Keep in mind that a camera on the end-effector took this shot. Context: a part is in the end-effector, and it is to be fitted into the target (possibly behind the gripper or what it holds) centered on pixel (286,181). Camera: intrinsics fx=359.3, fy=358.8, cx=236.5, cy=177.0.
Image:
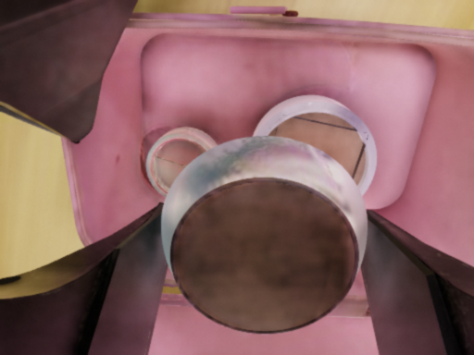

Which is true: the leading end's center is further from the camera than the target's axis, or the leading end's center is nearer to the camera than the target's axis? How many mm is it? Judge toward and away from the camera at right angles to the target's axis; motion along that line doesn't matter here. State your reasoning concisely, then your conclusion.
Leading end at (262, 234), target at (286, 181)
Gap along the axis ≈ 21.8 mm
Pushed straight in, it lands at (262, 207)
Its miss has a component of 25.0 px further from the camera
Scale that way ≈ 2.17 px/mm
Offset = 25.0 / 2.17 = 11.5 mm
So: 11.5 mm further
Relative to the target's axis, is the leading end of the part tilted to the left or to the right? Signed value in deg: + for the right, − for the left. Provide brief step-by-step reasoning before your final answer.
Leading end at (262, 234)
10 mm back along its center line: (262, 250)
If it were straight, that would be at (262, 250)
The difference has a component of 0.5 px to the right
At about 2.91 px/mm, that's 0.5 / 2.91 = 0.2 mm
Its back end leans asin(0.2 / 10) = 1° that way, so its leading end points to the left
So: -1
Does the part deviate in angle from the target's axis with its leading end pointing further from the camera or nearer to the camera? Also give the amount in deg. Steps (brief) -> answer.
If it were straight, the part would be seen about 32° from end-on
It's seen about 32° from end-on
Its back end leans 32 - 32 = 0°
So: 0°
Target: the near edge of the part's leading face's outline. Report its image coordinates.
(255, 135)
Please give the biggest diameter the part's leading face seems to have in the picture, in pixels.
207
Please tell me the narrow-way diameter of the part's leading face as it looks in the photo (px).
177
